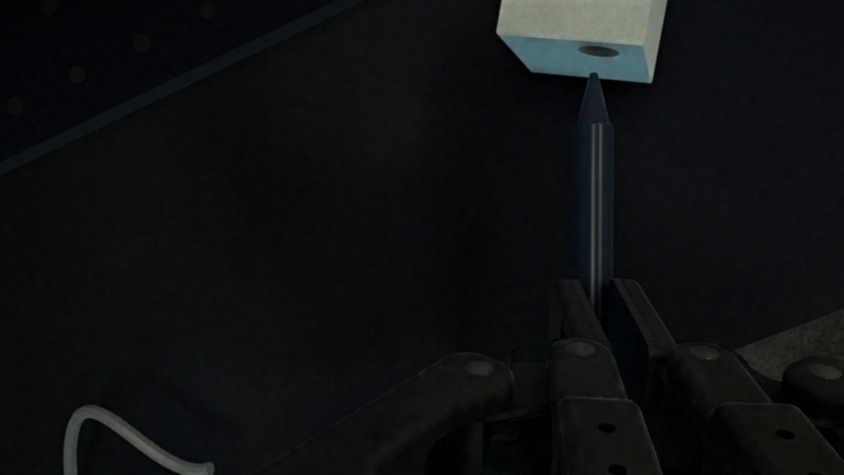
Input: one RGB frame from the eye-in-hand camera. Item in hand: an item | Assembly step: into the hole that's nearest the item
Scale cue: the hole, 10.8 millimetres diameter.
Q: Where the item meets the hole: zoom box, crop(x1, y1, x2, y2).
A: crop(480, 0, 750, 270)
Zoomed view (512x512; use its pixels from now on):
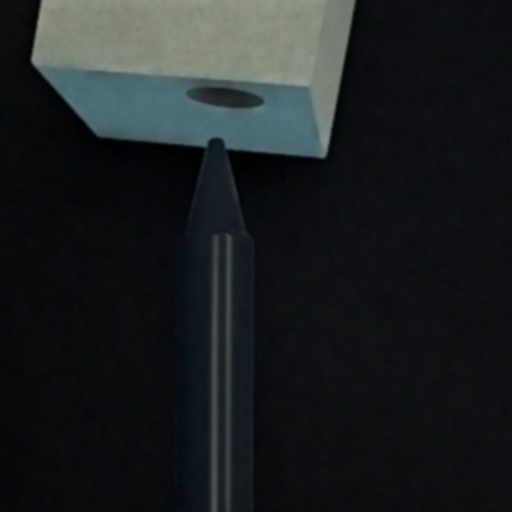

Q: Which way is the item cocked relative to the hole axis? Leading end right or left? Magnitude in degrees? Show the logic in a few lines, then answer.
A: Leading end at [216, 139]
30 mm back along its center line: [214, 356]
If it were straight, that would be at [176, 357]
The difference has a component of 36.7 px right
At about 7.57 px/mm, that's 36.7 / 7.57 = 4.8 mm
Its rear end leans asin(4.8 / 30) = 9° that way, so its leading end points left
Answer: left, 9°

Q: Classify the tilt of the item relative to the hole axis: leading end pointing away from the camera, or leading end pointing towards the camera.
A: away

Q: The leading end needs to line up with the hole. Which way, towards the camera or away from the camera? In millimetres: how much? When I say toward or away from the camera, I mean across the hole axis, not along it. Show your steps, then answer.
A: Leading end at [216, 139], hole at [224, 97]
Gap along the axis ≈ 7.2 mm
Pushed straight in, it lands at [225, 86]
Its miss has a component of 11.5 px towards the camera
Scale that way ≈ 1.84 px/mm
Offset = 11.5 / 1.84 = 6.2 mm
Answer: away, 6.2 mm
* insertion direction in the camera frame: [0.17, -0.98, -0.06]
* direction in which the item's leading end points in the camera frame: [0.04, -0.99, 0.12]
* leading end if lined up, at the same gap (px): [215, 148]
